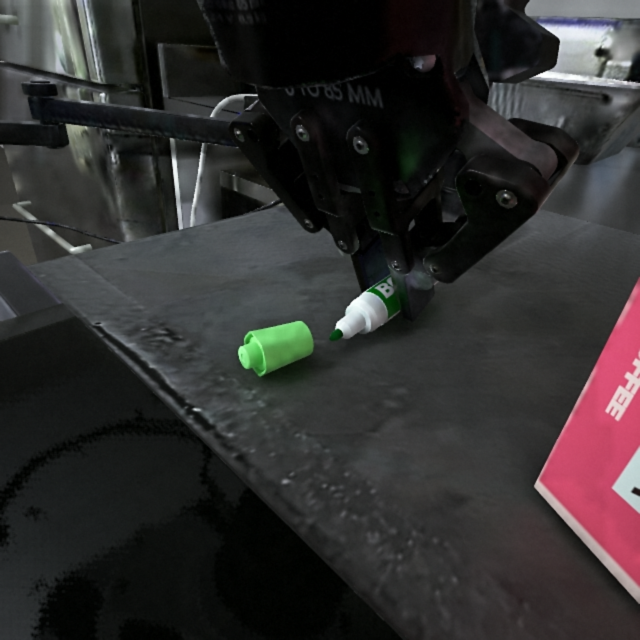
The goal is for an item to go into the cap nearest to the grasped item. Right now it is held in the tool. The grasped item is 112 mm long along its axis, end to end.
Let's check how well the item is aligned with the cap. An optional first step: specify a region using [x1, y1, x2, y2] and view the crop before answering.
[270, 290, 400, 420]
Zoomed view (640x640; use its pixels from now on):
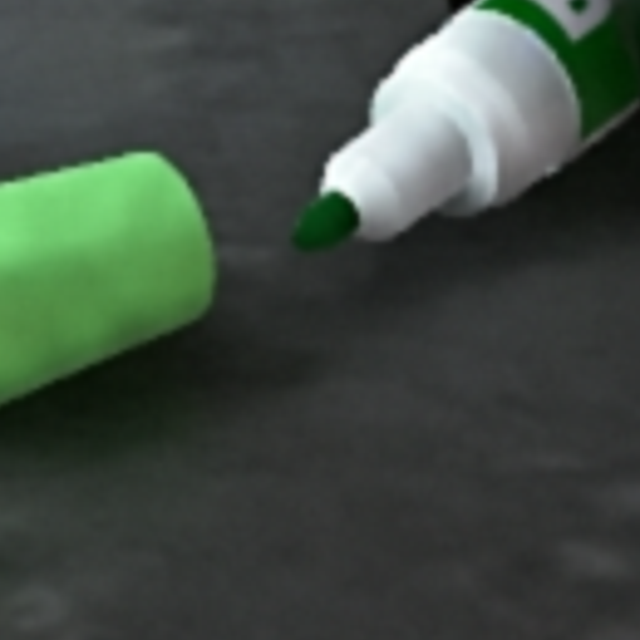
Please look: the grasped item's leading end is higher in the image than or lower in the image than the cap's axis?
Lower
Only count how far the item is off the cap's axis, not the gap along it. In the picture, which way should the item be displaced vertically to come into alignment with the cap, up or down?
Up
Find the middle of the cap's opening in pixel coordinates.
(165, 236)
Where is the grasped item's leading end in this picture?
(297, 243)
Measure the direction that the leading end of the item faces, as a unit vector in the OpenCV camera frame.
[-0.68, 0.45, -0.58]
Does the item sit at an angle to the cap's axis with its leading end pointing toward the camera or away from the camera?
Toward
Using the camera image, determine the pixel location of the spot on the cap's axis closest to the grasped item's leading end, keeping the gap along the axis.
(280, 198)
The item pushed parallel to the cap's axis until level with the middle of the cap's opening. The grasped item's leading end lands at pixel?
(182, 283)
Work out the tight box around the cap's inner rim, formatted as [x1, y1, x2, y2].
[122, 160, 210, 313]
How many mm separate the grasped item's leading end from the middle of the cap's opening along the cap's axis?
12.3 mm
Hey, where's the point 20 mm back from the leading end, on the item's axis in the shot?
(438, 141)
